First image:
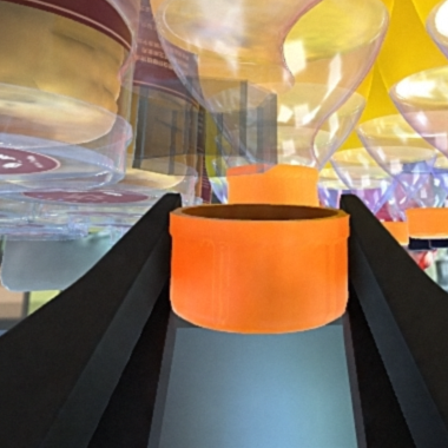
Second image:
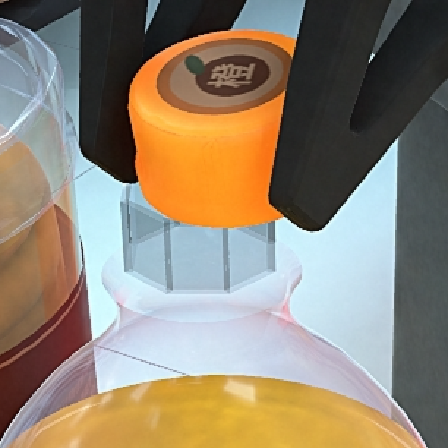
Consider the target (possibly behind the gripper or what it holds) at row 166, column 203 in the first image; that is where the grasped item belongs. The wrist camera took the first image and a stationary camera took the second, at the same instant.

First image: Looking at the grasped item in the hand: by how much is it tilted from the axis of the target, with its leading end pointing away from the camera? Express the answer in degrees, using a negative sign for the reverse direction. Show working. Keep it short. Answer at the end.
If it were straight, the grasped item would be seen about 85° from end-on
It's seen about 96° from end-on
Its rear end leans 96 - 85 = 11° away from the camera, so its leading end points towards the camera
So: -11

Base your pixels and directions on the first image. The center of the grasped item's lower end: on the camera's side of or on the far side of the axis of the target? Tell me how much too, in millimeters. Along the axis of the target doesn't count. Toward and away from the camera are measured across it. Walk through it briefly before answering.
The first image: leading end at (260, 211), target at (203, 166)
The second image: leading end at (240, 166), target at (198, 186)
Let g be the gap along the axis, d the offset away from the first image's camera, and s the offset to the right in the first image
s ≈ 10.1 mm
In the first image it looks 7.6 mm out along the axis: 0.99 g + 0.16 d - 0.01 s = 7.6
In the second image it looks 6.5 mm across the axis (right is positive): -0.61 d + 0.79 s = 6.5
Solving: g = 7.4 mm, d = 2.4 mm
So: 2.4 mm to the far side

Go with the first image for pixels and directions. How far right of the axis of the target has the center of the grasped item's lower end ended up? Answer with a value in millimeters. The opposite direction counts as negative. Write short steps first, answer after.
Leading end at (260, 211), target at (203, 166)
Gap along the axis ≈ 7.3 mm
Pushed straight on, it lands at (260, 169)
Its miss has a component of 56.7 px right
Scale that way ≈ 5.6 px/mm
Offset = 56.7 / 5.6 = 10.1 mm
So: 10.1

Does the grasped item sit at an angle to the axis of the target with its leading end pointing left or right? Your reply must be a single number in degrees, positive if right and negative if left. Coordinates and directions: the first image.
0
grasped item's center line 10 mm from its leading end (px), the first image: (259, 271)
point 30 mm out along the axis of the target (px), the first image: (195, 360)
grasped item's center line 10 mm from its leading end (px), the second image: (231, 112)
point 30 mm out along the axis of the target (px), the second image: (192, 8)
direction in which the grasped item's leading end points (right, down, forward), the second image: [0.10, 0.74, 0.67]
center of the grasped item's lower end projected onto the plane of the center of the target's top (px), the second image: (241, 209)
